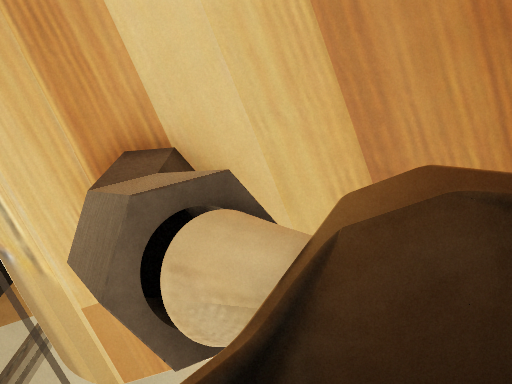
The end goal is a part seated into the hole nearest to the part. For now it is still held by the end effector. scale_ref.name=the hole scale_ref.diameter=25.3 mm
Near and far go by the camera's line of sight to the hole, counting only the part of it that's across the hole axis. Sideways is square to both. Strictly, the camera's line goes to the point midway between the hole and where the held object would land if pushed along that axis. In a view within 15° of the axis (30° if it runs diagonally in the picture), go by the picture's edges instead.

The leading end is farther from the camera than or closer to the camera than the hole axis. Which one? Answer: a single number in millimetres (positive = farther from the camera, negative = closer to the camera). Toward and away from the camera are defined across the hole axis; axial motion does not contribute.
0
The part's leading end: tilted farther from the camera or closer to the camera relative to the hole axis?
closer
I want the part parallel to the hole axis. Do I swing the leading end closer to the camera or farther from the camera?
farther
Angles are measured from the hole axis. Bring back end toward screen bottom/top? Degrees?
Toward screen bottom, 6°
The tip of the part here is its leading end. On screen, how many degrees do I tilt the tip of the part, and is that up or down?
6°, up
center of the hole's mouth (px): x=203, y=269
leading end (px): x=223, y=276
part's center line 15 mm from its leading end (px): x=265, y=284
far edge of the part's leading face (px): x=276, y=300
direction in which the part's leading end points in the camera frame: [-0.50, 0.06, 0.87]
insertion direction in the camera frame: [-0.42, -0.02, 0.91]
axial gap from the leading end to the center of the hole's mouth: 10 mm
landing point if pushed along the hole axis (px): x=205, y=269
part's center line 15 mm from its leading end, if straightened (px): x=258, y=291
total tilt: 7 deg
